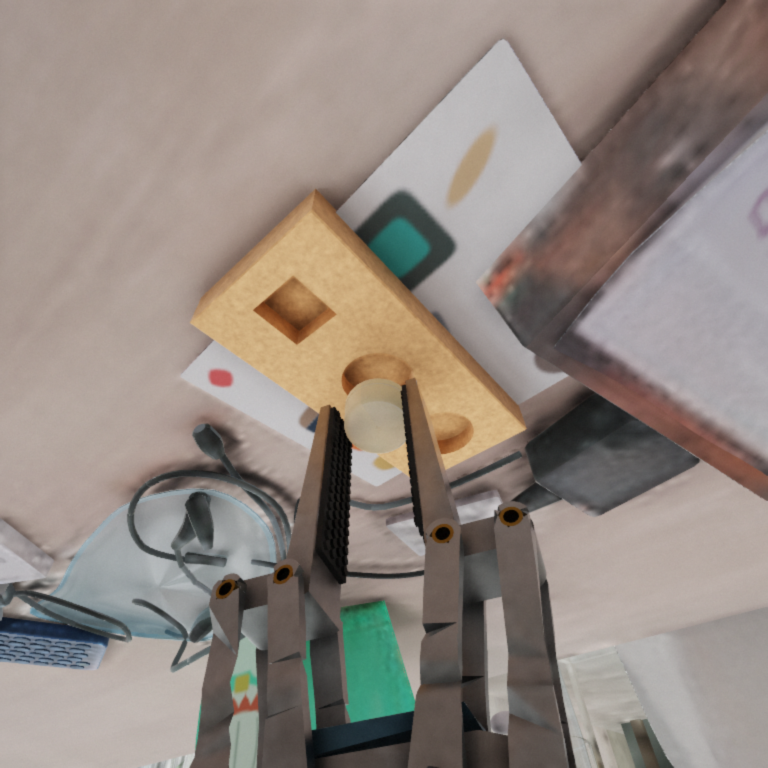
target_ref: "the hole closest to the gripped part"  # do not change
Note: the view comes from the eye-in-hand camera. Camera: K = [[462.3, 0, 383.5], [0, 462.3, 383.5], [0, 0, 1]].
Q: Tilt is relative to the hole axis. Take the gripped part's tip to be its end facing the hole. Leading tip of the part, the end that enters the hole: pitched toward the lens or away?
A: Away
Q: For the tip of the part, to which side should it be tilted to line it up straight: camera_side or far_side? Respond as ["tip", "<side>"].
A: ["tip", "camera_side"]
